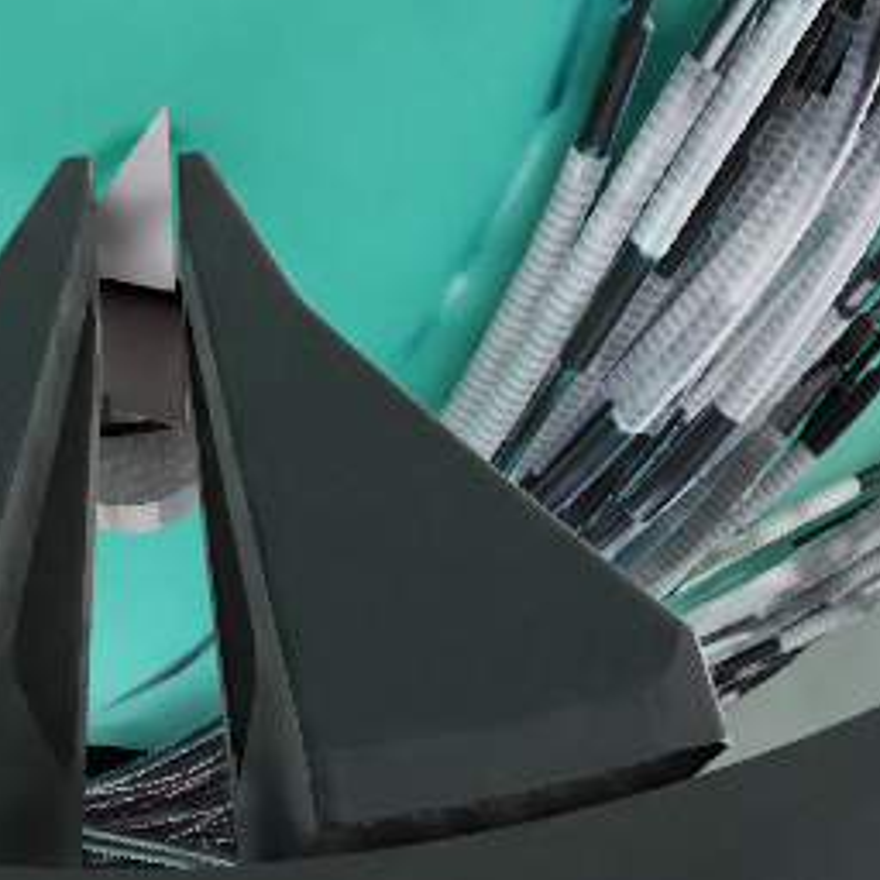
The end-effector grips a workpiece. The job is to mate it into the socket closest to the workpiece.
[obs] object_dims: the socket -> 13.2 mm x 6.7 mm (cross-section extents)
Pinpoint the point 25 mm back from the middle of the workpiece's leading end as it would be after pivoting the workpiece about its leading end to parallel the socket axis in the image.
(145, 335)

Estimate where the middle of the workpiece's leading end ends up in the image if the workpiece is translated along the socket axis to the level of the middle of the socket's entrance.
(152, 411)

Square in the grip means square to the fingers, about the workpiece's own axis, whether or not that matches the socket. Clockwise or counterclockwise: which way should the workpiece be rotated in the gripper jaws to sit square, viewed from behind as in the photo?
Counterclockwise

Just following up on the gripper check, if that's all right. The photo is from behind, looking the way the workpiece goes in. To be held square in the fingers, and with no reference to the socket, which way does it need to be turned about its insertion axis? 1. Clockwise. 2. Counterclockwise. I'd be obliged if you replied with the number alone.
2

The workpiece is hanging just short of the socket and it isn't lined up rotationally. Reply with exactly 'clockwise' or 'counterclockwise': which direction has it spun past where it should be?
clockwise

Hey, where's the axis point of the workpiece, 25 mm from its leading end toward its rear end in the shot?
(144, 319)

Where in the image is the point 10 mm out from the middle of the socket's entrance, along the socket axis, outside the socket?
(120, 386)

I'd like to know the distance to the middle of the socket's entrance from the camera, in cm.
14.3 cm

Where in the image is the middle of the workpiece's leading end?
(152, 409)

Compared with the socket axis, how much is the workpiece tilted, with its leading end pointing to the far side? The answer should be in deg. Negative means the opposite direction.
-4.8

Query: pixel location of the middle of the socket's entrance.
(125, 412)
